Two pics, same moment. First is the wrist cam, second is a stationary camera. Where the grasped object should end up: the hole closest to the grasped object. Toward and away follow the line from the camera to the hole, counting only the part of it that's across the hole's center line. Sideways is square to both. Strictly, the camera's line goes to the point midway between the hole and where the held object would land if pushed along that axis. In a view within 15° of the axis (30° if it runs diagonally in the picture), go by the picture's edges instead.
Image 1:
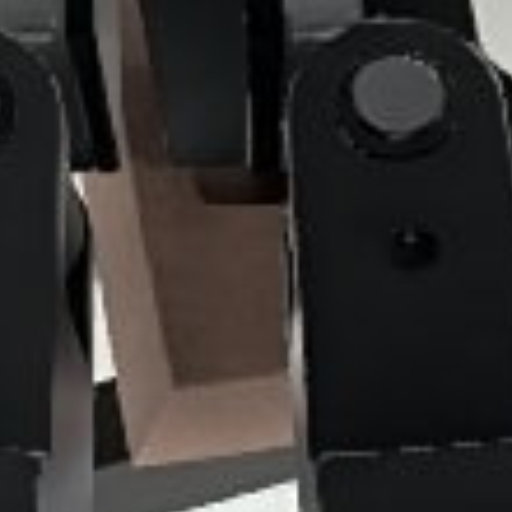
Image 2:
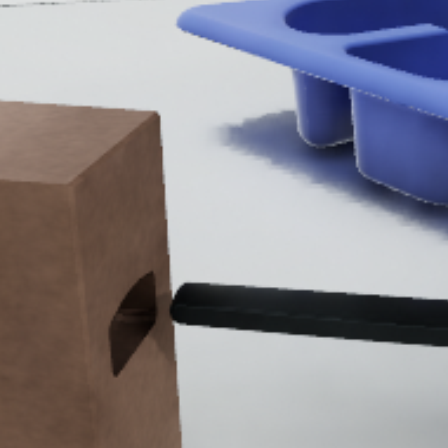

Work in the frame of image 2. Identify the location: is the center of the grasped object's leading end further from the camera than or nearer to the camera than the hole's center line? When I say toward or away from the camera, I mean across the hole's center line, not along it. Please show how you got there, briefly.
Image 2: leading end at (172,300), hole at (134,318)
Image 1: leading end at (212,159), hole at (265,167)
Let g be the gap along the axis, d the offset away from image 2's camera, and s the offset downward in image 2
s ≈ -2.9 mm
In image 2 it looks 4.9 mm out along the axis: 0.94 g + 0.33 d = 4.9
In image 1 it looks -5.8 mm across the axis (right is positive): -1.0 d - 0.07 s = -5.8
Solving: g = 3.1 mm, d = 6.0 mm
Answer: further
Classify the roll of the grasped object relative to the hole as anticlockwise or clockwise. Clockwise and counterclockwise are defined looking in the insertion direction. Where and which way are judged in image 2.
clockwise
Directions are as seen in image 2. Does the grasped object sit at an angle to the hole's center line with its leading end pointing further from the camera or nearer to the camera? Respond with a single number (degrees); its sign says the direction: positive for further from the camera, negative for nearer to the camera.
-11
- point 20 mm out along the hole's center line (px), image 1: (300,90)
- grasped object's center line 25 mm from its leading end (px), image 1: (203,43)
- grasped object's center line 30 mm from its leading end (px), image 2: (378,315)
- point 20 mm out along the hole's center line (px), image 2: (278,328)
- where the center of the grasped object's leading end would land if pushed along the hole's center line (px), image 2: (151,299)
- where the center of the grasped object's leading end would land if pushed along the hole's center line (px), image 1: (208,170)
